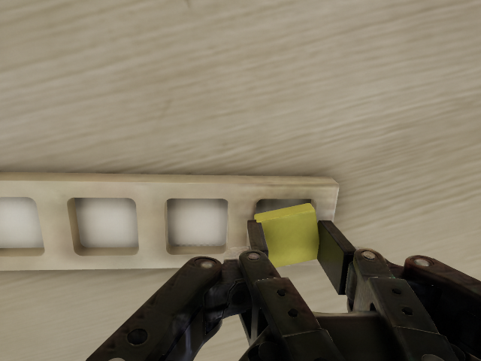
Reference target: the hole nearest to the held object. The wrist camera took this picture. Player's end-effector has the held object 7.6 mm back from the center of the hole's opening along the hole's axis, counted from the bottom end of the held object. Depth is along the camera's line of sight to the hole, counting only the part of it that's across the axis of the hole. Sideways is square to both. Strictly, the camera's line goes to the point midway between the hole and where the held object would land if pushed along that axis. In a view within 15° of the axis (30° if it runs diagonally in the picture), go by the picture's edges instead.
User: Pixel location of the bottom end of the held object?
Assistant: (285, 231)
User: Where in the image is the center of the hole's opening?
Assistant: (284, 227)
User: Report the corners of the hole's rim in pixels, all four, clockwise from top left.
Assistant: (256, 198), (317, 199), (309, 253), (252, 254)
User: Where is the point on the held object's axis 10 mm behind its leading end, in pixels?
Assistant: (289, 240)
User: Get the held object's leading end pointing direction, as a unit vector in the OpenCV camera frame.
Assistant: [-0.06, -0.30, 0.95]
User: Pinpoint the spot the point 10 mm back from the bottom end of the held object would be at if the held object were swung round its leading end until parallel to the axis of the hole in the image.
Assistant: (290, 240)
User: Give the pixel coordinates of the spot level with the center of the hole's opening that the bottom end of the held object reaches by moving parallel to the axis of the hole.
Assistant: (282, 225)
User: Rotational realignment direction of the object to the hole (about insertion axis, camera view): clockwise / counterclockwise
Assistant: clockwise
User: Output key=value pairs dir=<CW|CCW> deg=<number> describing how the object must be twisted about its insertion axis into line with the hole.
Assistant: dir=CW deg=14.2
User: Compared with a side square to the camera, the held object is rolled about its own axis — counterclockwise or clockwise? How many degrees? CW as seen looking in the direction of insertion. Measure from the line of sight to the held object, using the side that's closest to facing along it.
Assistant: clockwise, 12.2°
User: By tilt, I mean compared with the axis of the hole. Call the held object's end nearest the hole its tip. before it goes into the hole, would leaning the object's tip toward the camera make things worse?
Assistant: no
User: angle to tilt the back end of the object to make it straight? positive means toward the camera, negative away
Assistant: -3.1°
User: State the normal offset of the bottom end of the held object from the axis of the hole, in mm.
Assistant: 1.6 mm
